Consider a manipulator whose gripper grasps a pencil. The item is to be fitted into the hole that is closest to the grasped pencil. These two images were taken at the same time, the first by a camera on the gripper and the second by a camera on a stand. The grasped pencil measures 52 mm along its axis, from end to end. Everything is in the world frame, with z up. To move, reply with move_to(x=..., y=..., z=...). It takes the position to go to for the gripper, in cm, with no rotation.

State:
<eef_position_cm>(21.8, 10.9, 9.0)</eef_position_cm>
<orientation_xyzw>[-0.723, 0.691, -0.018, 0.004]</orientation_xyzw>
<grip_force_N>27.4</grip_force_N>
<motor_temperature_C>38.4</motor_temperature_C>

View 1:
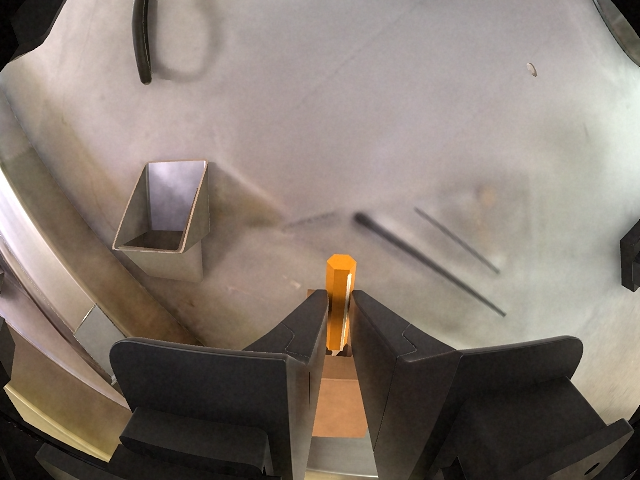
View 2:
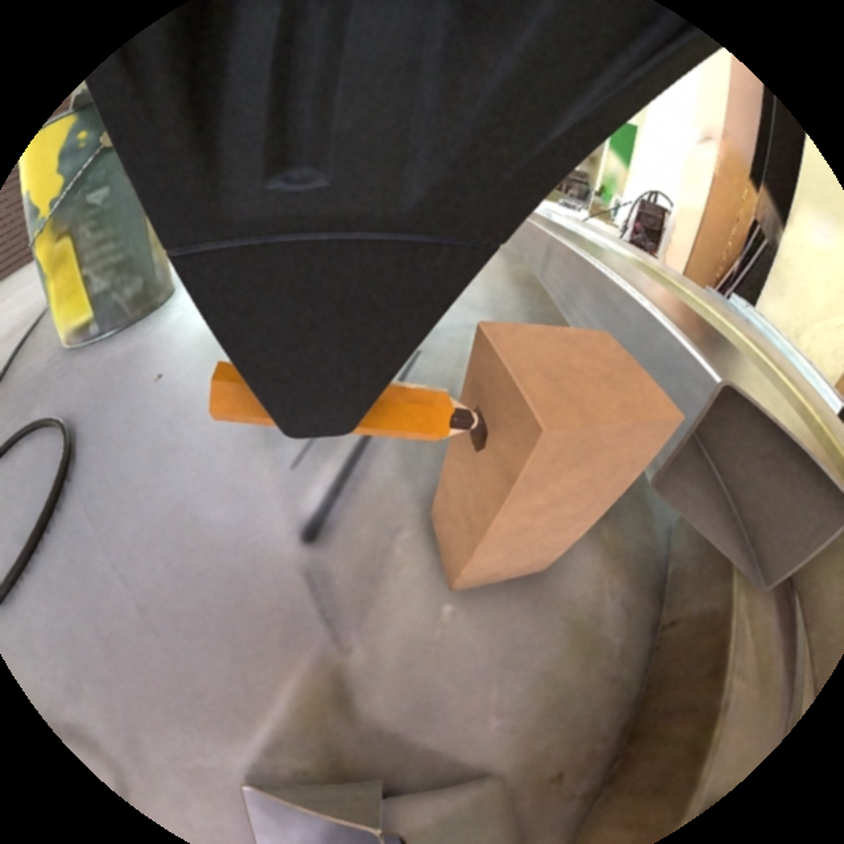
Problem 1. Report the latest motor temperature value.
38.4 C
